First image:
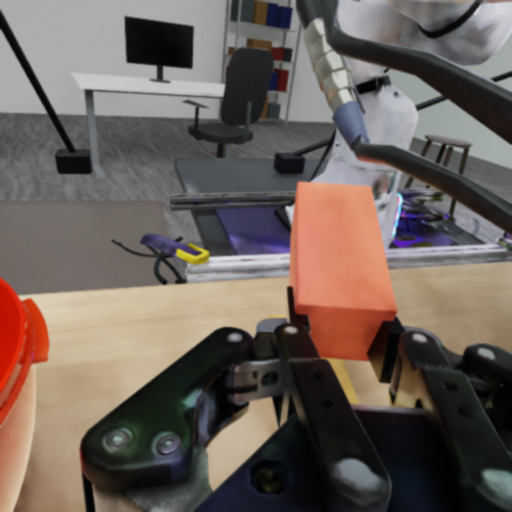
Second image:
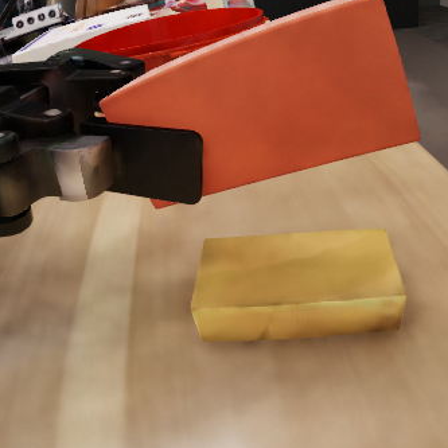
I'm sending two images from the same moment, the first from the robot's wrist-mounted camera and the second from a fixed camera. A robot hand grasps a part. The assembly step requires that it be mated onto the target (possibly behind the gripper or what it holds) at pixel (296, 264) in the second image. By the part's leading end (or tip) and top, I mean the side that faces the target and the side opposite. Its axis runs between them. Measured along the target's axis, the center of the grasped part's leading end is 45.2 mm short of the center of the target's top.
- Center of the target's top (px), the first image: (309, 355)
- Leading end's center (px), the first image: (325, 289)
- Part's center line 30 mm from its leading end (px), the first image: (336, 246)
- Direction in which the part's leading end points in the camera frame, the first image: [-0.02, 0.70, 0.72]
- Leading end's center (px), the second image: (284, 151)
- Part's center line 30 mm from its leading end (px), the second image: (246, 57)
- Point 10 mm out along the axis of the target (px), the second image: (294, 243)
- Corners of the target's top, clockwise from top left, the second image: (203, 237), (386, 225), (408, 296), (187, 309)
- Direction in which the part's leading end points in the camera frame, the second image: [0.35, 0.80, 0.48]
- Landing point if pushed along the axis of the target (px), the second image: (294, 264)
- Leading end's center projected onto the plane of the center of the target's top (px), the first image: (309, 356)
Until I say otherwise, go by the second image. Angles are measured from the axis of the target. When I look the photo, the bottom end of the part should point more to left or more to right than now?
left
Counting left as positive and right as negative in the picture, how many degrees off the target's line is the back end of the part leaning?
16°
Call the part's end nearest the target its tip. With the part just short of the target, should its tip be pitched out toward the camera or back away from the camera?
Back away from the camera
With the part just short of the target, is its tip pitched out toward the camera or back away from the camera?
Out toward the camera
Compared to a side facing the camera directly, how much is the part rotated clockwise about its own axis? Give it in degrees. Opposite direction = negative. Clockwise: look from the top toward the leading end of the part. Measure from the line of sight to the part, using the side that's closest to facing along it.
17
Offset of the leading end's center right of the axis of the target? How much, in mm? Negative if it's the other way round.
-0.5
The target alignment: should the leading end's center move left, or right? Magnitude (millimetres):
Right, 0.5 mm
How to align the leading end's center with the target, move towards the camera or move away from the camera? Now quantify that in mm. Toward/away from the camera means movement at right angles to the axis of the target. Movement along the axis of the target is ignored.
0.0 mm
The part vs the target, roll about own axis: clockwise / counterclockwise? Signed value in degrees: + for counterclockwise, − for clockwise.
-8
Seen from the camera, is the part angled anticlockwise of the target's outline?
No
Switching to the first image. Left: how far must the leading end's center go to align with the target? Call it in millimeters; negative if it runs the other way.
0.2
